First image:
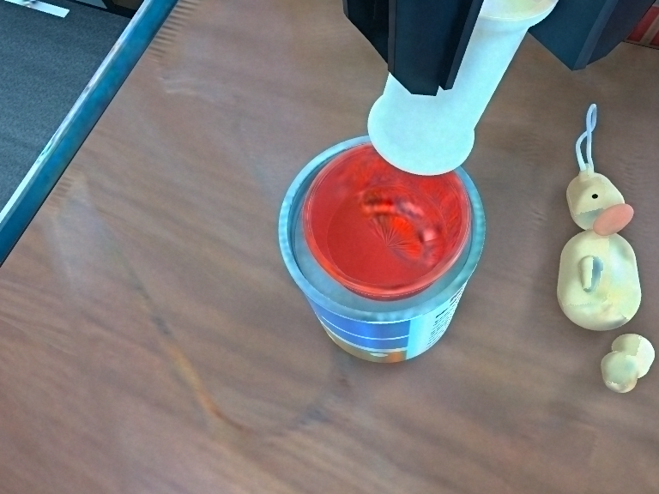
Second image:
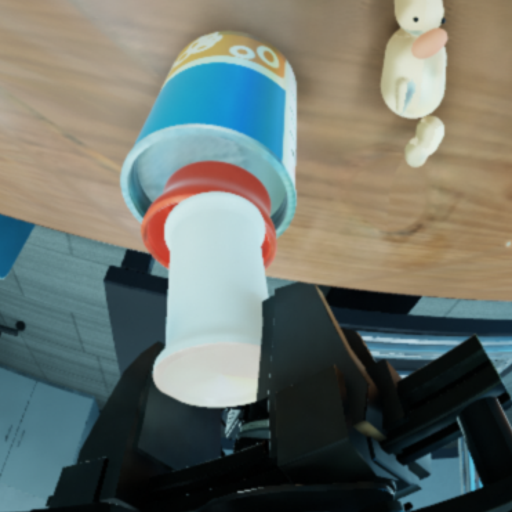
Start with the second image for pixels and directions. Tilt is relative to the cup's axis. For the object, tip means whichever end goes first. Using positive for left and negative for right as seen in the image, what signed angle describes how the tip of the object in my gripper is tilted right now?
9.6°
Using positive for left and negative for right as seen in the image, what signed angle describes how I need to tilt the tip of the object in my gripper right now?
-9.6°
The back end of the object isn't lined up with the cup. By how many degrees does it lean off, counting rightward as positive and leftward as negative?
+9.6°
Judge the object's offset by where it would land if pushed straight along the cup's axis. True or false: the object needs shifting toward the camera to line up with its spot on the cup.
False
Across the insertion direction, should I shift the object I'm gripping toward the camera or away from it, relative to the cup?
I should shift it away from the camera.
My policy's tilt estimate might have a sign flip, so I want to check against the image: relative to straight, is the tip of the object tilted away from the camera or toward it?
The tip is tilted away from the camera.
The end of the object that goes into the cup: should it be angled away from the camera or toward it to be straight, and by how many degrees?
Toward the camera, 9.4°
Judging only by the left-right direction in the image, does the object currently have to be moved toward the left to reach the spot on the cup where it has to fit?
Yes
